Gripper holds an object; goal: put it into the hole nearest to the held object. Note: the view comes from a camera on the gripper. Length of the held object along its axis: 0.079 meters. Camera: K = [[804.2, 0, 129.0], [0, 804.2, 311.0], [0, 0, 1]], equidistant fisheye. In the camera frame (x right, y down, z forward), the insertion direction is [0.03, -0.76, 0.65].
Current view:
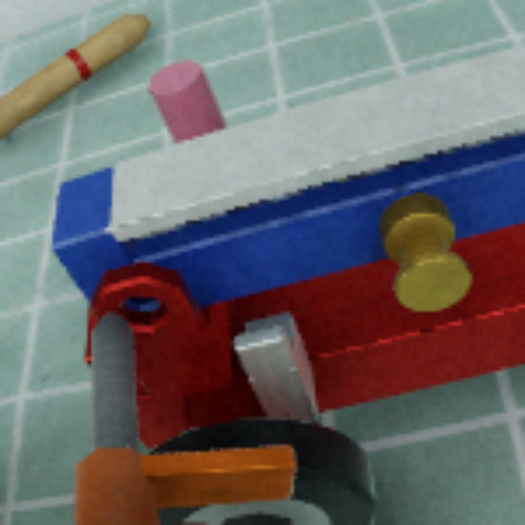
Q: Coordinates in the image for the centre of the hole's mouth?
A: (142, 314)
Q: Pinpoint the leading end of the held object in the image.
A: (112, 320)
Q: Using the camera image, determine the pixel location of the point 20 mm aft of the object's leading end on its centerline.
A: (114, 394)
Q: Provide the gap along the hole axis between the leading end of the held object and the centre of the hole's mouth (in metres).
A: 0.0015
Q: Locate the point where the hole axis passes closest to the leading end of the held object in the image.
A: (142, 320)
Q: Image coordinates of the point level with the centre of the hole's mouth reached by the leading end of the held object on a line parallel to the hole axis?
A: (112, 314)
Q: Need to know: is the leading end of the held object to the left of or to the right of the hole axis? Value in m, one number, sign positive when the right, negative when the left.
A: -0.0059
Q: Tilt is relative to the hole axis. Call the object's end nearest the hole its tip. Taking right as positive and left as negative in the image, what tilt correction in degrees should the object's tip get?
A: 3°
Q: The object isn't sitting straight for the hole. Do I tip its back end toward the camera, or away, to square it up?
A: Away
